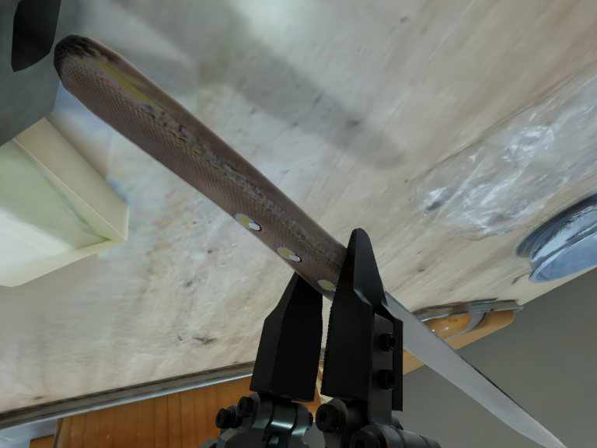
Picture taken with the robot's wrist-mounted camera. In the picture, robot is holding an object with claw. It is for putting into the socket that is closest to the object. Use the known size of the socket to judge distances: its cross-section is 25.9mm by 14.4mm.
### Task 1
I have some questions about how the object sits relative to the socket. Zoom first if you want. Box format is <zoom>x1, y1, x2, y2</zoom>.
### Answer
<zoom>0, 0, 360, 360</zoom>
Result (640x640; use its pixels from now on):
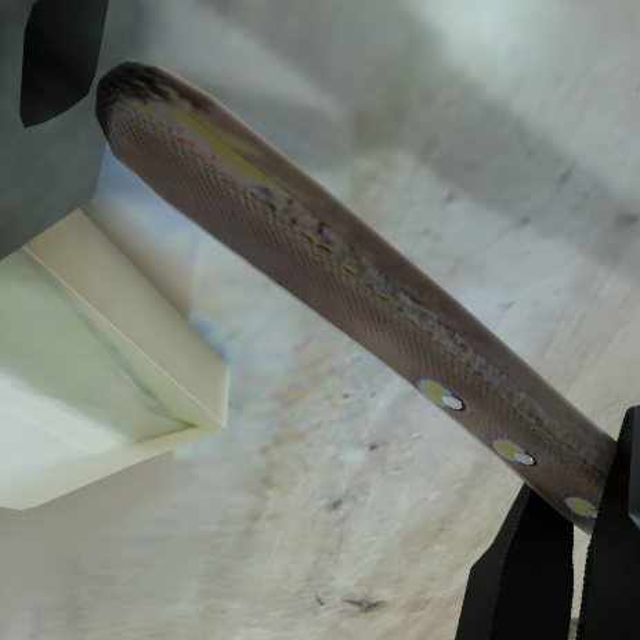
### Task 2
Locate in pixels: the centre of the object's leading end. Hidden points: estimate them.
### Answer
(111, 91)
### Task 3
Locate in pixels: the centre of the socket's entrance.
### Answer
(64, 55)
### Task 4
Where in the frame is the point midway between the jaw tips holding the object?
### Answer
(598, 423)
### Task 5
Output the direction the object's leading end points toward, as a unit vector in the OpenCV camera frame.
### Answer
[-0.71, -0.59, -0.37]
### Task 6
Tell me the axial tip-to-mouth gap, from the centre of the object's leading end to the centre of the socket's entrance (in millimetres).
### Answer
5.4 mm
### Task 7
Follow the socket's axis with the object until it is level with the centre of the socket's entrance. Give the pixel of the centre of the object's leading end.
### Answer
(76, 62)
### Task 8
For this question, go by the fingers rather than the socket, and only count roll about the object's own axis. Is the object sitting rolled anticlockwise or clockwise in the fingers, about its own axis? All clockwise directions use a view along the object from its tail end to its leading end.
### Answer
anticlockwise
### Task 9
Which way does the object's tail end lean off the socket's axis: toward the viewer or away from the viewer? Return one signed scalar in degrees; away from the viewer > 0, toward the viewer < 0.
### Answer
0
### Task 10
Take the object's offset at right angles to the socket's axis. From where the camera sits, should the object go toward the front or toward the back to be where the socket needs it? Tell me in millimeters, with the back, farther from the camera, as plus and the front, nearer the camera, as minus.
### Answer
-3.8 mm
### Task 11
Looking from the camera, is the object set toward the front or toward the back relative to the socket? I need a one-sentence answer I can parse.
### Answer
It is set toward the back.
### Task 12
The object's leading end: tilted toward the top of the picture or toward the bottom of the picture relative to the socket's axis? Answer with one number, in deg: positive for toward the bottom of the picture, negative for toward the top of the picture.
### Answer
1
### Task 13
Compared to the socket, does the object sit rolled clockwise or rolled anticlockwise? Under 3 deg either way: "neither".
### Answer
anticlockwise
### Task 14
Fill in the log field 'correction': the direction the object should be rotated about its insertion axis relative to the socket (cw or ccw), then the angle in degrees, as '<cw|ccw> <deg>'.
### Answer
cw 8
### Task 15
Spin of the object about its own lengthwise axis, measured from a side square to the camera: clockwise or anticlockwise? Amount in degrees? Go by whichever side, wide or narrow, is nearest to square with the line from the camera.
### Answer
clockwise, 31 deg
